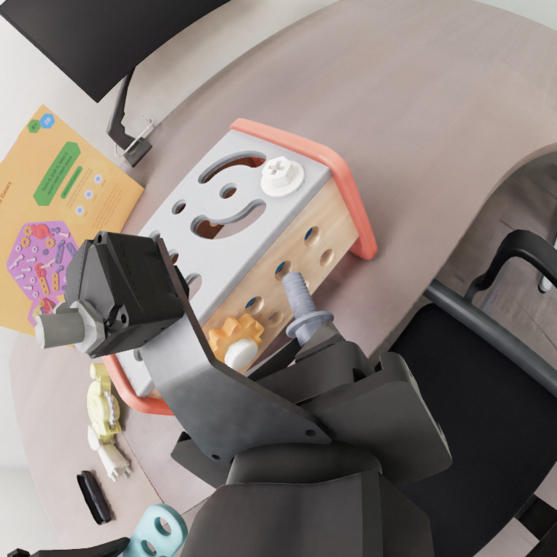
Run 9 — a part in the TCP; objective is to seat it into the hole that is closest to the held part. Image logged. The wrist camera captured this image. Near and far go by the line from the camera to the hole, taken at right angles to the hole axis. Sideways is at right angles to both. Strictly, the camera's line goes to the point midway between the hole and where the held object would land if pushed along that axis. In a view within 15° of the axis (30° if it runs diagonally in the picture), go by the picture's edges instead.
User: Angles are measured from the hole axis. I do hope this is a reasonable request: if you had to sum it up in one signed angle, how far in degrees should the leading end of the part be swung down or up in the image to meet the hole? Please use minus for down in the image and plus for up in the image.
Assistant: -26°
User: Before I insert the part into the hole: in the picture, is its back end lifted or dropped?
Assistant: Dropped
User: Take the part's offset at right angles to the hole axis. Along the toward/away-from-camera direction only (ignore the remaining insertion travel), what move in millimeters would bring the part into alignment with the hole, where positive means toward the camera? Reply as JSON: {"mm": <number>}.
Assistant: {"mm": -4}
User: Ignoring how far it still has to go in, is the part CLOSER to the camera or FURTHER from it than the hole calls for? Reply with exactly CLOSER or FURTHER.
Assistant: CLOSER
